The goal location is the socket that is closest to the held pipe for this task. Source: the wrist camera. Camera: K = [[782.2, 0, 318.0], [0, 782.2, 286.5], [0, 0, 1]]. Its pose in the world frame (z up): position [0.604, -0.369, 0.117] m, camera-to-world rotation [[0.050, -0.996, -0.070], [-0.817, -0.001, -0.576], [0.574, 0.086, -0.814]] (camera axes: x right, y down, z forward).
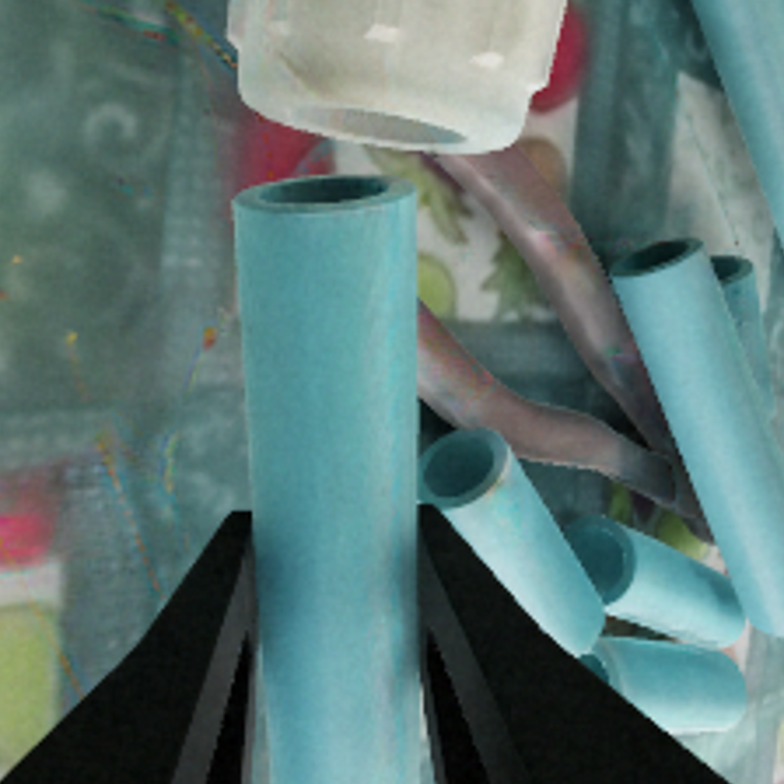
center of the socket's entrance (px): (376, 127)
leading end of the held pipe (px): (324, 184)
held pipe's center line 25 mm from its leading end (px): (330, 388)
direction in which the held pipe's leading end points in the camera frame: [-0.03, -0.96, -0.28]
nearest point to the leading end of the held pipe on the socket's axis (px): (365, 196)
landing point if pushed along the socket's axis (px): (336, 108)
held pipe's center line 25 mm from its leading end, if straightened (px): (289, 399)
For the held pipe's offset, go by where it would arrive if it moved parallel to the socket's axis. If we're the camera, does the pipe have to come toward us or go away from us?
away from us
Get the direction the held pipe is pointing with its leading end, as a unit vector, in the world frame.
[0.97, 0.19, 0.12]
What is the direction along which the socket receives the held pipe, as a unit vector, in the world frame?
[0.99, -0.10, 0.05]
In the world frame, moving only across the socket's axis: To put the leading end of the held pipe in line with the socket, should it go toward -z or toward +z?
-z
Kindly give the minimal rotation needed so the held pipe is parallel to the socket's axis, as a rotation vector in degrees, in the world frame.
[1, 4, -16]
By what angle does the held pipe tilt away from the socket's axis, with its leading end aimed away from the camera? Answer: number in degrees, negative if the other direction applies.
-13.4
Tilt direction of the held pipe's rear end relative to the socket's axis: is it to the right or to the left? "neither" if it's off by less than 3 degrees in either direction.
right
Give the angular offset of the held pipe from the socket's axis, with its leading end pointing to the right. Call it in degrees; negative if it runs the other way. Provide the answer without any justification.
-10.5
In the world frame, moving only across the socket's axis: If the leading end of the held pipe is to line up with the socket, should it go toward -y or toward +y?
-y
